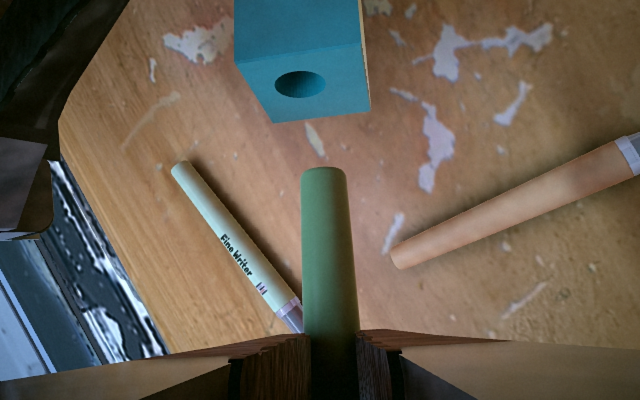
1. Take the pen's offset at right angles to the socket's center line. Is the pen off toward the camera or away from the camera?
toward the camera
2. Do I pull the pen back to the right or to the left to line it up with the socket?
left
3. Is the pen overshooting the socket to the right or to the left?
right
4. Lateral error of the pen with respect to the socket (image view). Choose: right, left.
Right
